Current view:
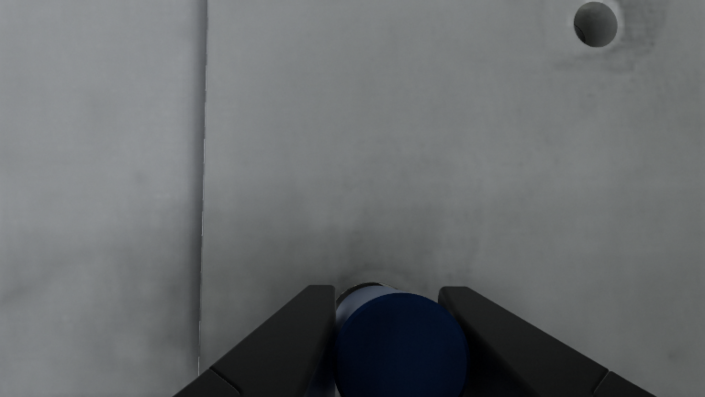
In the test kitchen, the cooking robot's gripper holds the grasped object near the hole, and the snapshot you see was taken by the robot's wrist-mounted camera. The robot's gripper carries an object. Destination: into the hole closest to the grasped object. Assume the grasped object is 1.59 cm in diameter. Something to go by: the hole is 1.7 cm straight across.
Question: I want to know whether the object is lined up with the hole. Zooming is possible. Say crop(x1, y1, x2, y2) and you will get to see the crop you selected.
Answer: crop(280, 157, 520, 397)
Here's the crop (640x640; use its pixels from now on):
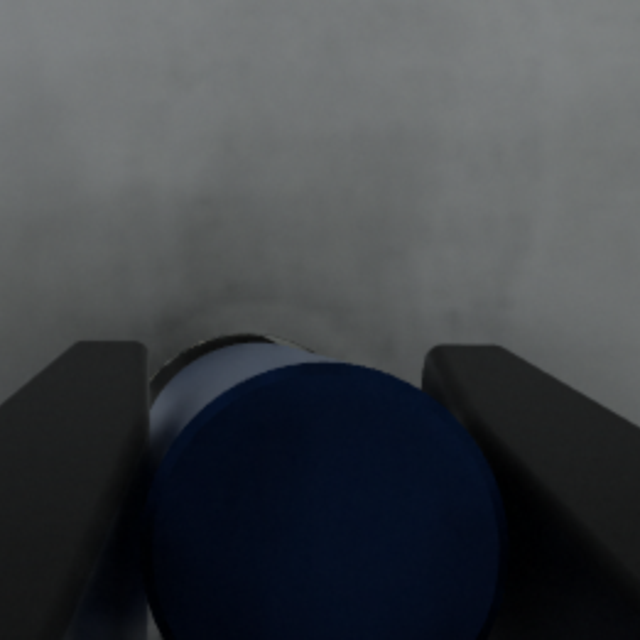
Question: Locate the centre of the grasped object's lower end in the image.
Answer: x=256, y=461
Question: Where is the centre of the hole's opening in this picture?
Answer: x=247, y=461
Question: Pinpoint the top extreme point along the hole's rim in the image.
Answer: x=247, y=333
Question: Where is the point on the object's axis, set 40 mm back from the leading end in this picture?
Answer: x=307, y=526
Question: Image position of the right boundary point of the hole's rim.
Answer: x=371, y=459
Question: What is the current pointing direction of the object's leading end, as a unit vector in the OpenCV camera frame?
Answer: [-0.03, 0.10, 0.99]
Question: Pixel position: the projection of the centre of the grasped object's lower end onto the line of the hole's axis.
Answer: x=252, y=465
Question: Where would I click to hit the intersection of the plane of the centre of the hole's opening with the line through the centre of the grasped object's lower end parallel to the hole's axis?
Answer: x=251, y=458
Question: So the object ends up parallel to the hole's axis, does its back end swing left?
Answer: no
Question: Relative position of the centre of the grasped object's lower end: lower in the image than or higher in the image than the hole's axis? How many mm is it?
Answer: 0 mm
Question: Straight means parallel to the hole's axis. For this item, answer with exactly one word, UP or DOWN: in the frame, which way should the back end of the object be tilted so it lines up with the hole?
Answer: DOWN
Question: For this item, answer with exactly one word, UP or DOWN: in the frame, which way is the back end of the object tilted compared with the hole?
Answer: UP
